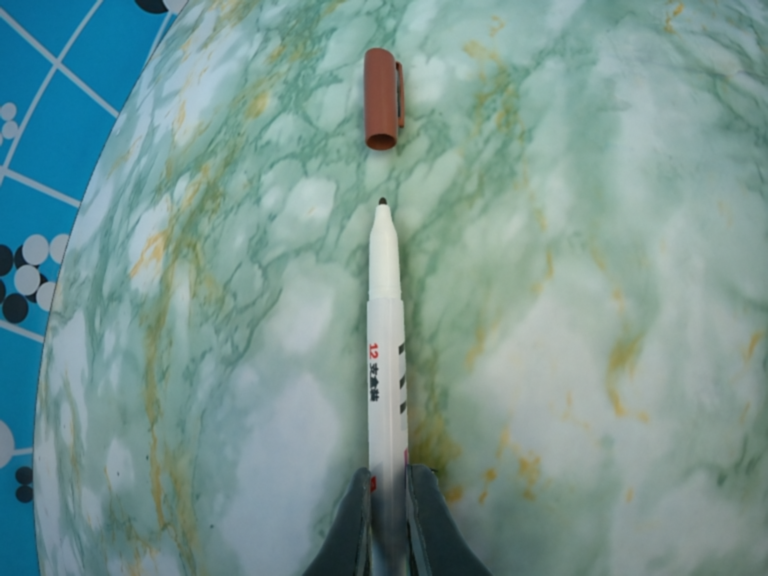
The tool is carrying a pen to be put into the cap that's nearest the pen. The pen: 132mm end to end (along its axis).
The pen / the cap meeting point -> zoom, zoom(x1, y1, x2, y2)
zoom(290, 120, 480, 310)
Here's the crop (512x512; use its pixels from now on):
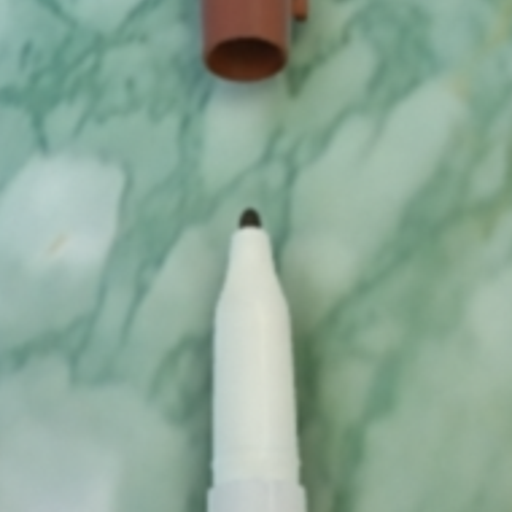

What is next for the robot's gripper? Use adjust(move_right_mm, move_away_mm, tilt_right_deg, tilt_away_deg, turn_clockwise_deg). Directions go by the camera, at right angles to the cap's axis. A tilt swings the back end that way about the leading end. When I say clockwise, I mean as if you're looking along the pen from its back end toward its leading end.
adjust(-0.2, 0.4, 0, 3, 0)
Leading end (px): (249,208)
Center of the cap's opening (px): (245,59)
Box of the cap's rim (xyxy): [207, 38, 283, 80]
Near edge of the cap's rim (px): (245,37)
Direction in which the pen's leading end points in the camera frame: [-0.02, -0.96, 0.27]
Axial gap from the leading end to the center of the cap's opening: 20.8 mm
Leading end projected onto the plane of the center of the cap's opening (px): (247,58)
